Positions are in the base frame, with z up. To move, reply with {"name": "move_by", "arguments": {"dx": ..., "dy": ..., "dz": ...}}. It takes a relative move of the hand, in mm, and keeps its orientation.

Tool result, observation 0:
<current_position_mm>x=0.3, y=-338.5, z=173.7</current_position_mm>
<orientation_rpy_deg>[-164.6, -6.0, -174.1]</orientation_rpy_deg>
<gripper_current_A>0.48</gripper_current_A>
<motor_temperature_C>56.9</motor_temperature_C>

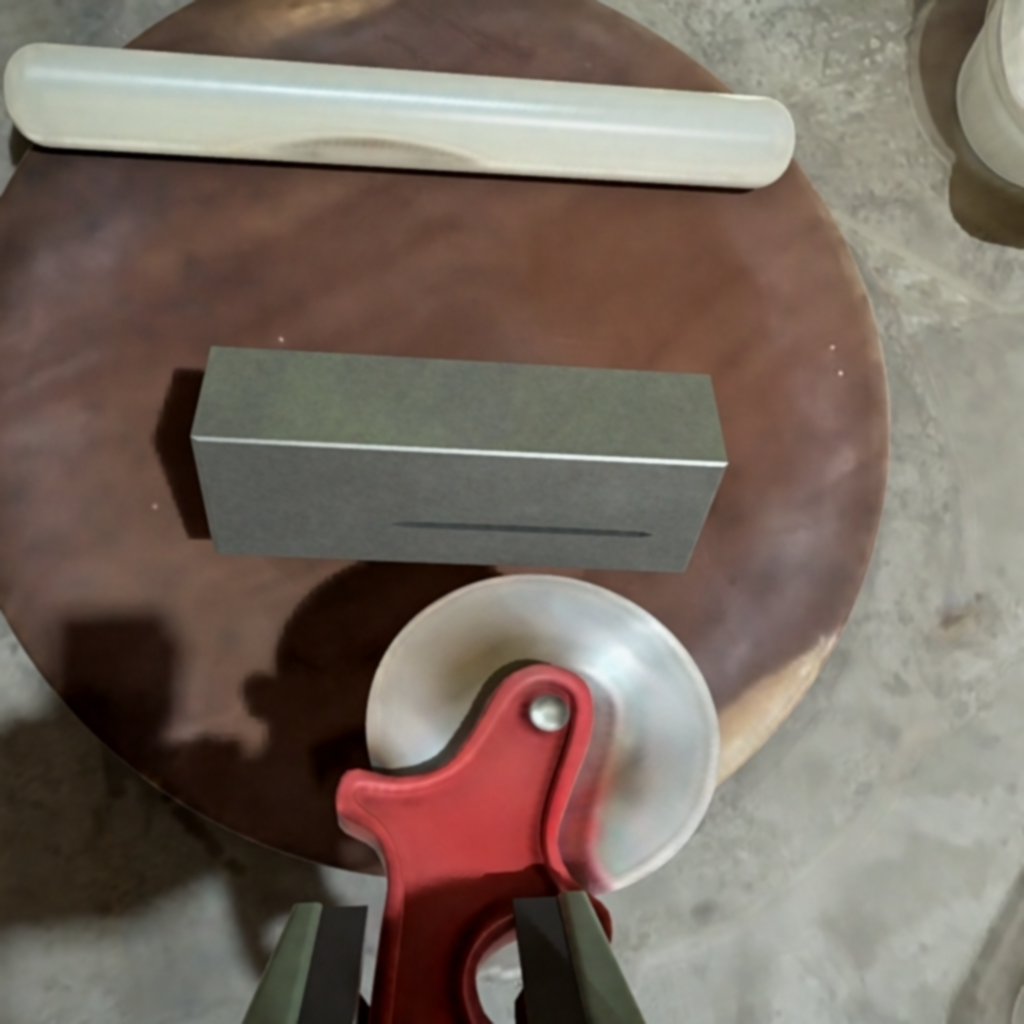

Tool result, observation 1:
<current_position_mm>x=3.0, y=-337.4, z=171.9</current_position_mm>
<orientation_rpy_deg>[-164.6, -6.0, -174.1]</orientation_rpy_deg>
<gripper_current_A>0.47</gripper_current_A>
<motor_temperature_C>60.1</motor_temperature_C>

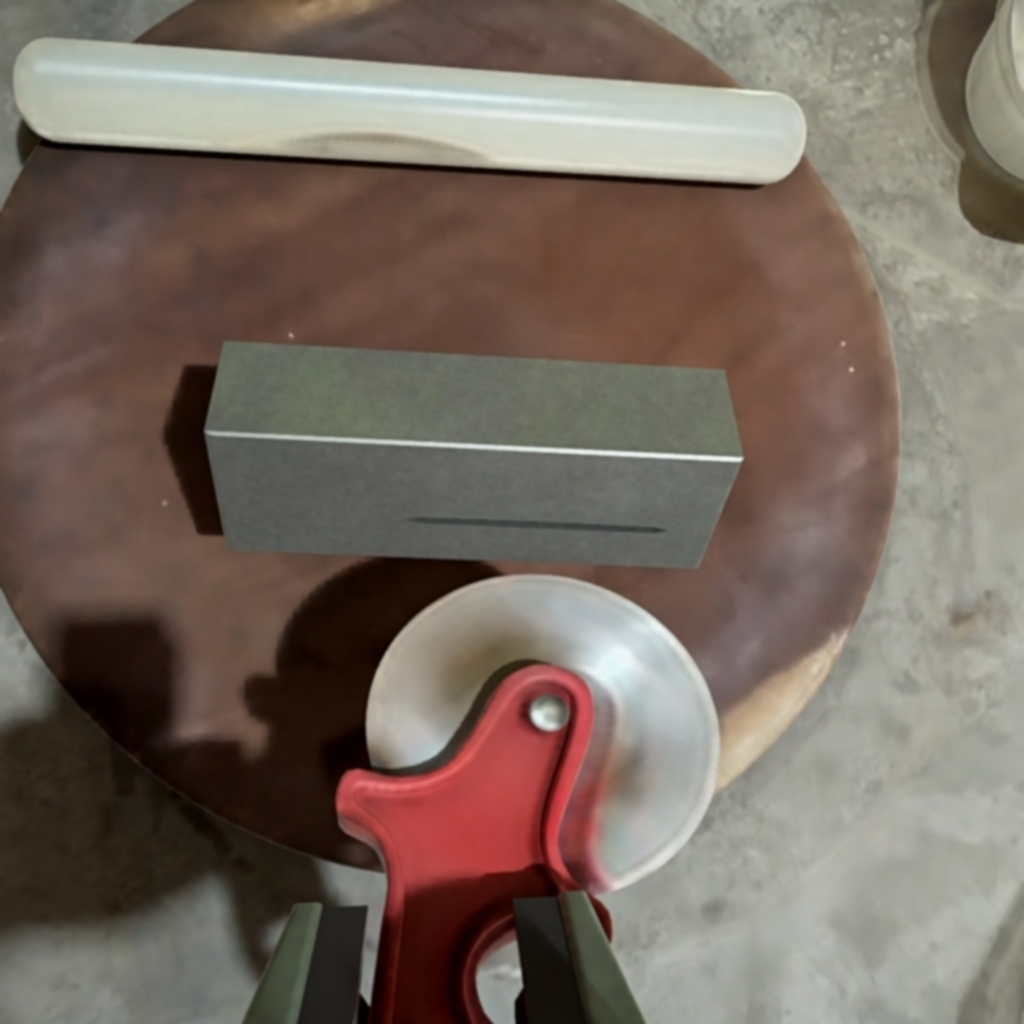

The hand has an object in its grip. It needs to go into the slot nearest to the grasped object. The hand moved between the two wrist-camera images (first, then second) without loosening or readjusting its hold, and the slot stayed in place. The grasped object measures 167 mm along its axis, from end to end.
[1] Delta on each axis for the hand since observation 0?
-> x=2.7, y=1.1, z=-1.8
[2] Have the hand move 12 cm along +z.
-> {"name": "move_by", "arguments": {"dx": 0.0, "dy": 0.0, "dz": 120.0}}
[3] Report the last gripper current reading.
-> 0.47 A
